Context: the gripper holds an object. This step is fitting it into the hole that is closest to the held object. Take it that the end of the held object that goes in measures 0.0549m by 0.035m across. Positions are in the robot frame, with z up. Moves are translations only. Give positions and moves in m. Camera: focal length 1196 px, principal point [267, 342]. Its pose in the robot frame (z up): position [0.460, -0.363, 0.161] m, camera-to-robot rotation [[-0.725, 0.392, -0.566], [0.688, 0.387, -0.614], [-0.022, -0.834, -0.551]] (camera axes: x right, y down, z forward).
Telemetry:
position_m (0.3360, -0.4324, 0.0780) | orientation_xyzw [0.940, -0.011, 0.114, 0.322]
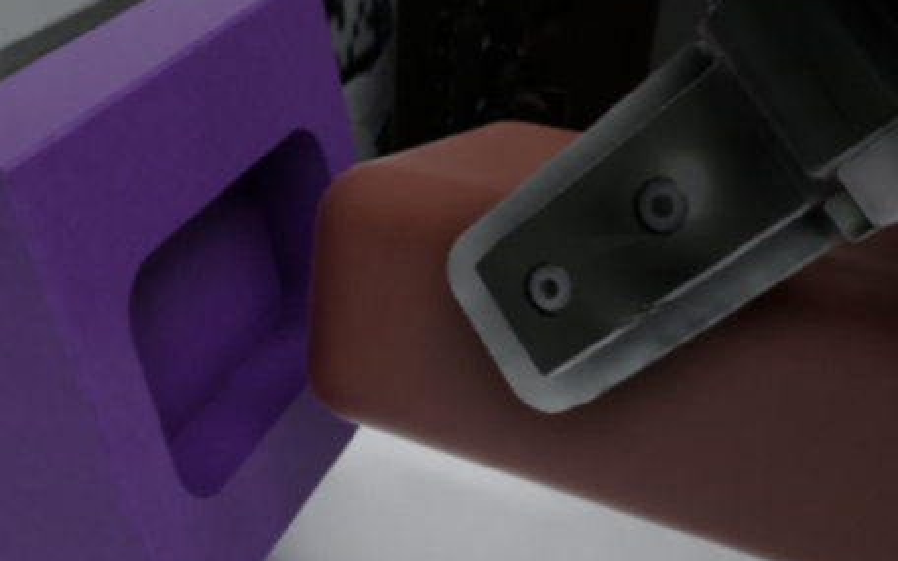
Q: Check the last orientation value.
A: [0.940, -0.011, 0.114, 0.322]
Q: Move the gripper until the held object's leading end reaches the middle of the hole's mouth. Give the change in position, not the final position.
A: (0.0190, -0.0082, -0.0042)
